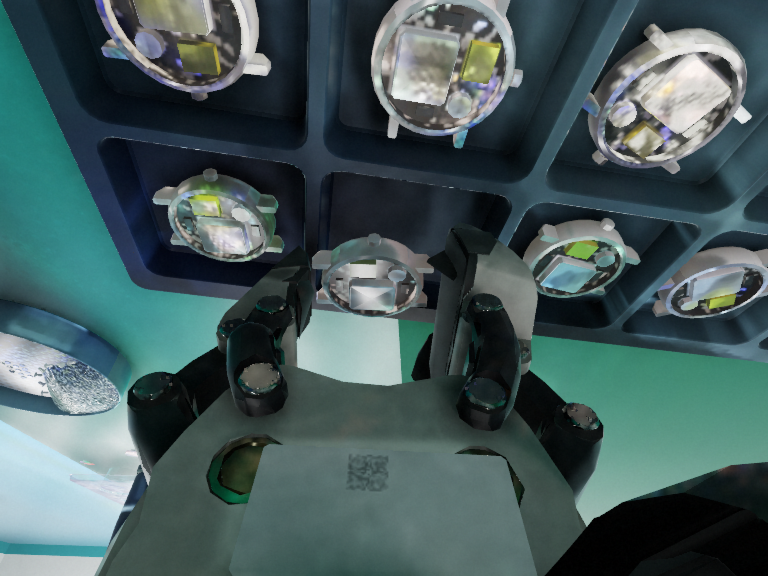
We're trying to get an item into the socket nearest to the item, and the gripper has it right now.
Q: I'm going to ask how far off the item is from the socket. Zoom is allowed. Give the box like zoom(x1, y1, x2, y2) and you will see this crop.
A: zoom(210, 0, 620, 410)
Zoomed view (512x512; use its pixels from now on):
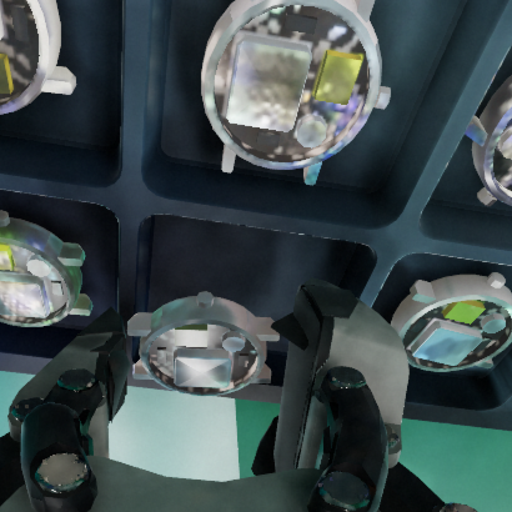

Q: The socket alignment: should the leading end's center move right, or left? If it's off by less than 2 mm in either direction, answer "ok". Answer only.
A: Right

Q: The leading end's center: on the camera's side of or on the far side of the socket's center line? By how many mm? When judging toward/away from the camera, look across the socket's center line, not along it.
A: Far side, 6.8 mm

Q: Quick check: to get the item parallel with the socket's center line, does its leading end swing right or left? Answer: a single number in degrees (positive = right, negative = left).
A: 1

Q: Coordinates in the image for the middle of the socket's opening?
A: (241, 315)

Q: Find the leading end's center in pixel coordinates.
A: (203, 335)

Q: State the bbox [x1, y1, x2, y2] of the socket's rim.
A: [132, 211, 383, 389]

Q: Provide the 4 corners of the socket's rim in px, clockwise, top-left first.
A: (140, 211), (383, 247), (312, 389), (132, 367)

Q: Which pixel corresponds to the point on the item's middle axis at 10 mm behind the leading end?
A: (202, 361)

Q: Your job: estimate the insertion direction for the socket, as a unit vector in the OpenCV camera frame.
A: [0.04, -0.78, 0.63]

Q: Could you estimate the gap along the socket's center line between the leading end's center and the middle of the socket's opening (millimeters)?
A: 2.6 mm

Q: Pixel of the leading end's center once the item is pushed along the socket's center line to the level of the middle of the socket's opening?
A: (204, 329)

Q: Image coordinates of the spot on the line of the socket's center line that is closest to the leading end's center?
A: (241, 322)
